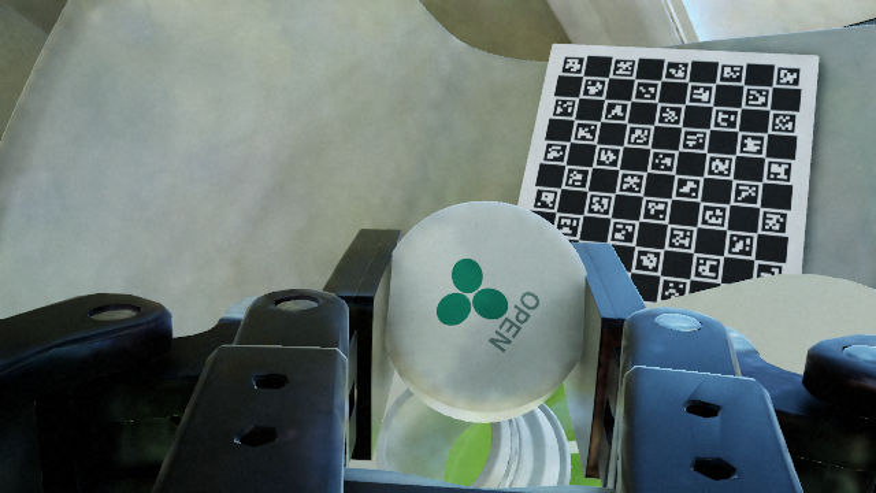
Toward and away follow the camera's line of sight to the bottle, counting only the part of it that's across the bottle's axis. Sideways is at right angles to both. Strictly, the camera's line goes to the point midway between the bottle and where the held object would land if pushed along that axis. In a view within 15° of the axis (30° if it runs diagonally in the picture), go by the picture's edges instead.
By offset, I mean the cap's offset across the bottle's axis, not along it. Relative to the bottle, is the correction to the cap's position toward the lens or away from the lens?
Away from the lens
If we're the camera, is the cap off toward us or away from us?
toward us
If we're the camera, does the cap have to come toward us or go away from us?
away from us
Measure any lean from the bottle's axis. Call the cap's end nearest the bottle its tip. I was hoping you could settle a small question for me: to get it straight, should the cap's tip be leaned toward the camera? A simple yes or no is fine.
Yes
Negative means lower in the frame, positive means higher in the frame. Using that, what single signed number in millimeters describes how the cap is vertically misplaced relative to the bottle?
+19.8 mm
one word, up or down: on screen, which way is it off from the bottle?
up
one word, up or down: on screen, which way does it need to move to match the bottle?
down
